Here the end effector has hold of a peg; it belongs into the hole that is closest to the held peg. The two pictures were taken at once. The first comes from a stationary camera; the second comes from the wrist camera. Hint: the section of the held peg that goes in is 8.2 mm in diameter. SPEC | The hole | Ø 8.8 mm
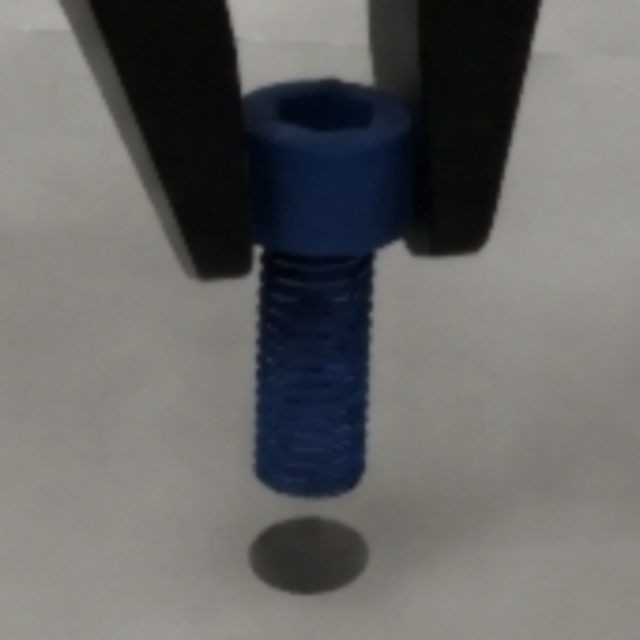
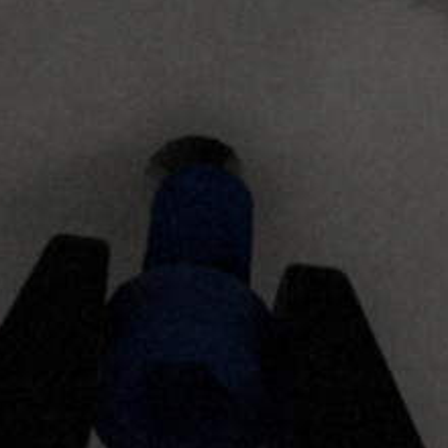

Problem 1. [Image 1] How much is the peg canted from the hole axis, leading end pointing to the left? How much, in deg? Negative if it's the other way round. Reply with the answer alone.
3.3
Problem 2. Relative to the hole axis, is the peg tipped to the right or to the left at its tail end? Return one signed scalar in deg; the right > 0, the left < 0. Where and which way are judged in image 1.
3.3
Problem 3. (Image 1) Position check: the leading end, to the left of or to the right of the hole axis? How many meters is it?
0.000 m
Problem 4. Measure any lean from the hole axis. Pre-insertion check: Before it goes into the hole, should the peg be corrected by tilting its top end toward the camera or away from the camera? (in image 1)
Its top end should be tilted 6.4° toward the camera.
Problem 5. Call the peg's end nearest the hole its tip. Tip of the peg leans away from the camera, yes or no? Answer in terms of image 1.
No
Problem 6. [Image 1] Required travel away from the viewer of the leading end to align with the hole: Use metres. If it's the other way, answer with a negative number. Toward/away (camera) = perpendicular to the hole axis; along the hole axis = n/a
0.002
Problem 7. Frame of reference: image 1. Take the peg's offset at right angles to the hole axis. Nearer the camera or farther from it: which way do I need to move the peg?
Farther from it.
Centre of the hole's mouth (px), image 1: (308, 553)
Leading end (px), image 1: (309, 473)
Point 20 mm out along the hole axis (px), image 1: (302, 335)
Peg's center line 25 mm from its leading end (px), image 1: (321, 161)
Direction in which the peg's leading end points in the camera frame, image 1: [-0.03, 0.90, 0.43]
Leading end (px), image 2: (203, 205)
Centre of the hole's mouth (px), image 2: (195, 185)
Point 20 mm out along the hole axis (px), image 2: (204, 282)
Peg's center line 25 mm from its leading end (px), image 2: (184, 372)
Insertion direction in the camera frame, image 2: [0.03, -0.34, 0.94]
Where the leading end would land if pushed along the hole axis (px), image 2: (198, 166)
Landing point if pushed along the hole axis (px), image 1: (312, 569)
